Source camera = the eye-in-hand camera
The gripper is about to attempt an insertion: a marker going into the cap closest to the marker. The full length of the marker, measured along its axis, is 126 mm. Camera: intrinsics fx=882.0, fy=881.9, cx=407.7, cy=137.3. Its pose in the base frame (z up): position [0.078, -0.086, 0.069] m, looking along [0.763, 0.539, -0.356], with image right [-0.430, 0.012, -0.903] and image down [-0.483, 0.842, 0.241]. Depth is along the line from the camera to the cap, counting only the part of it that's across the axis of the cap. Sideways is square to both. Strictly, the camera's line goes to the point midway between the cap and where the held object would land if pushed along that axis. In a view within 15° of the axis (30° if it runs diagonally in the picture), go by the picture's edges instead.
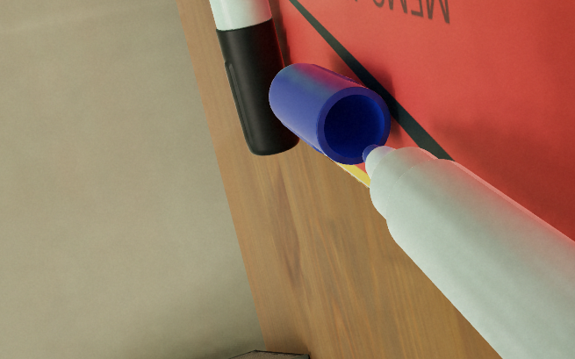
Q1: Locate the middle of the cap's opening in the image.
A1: (354, 126)

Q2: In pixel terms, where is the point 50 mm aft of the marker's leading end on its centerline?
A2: (498, 263)

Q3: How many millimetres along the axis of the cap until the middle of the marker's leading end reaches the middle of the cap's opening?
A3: 15.7 mm

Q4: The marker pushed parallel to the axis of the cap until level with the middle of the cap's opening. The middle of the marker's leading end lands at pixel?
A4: (339, 133)

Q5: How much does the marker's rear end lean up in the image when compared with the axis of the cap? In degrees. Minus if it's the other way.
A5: -3

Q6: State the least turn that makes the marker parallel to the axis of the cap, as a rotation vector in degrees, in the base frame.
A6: [1, -5, 0]

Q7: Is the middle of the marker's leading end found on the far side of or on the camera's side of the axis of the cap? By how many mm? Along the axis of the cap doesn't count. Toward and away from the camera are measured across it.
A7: Camera's side, 1.9 mm

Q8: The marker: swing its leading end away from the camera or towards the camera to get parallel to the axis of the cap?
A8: Towards

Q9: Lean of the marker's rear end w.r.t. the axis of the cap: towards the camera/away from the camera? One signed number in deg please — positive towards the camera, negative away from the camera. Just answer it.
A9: 3

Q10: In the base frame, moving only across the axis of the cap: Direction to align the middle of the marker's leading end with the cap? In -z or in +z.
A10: -z

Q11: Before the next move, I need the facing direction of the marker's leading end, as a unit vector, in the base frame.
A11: [0.96, 0.28, -0.07]

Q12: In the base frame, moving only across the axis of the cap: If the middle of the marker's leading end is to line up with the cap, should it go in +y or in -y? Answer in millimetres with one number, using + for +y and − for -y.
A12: -0.6
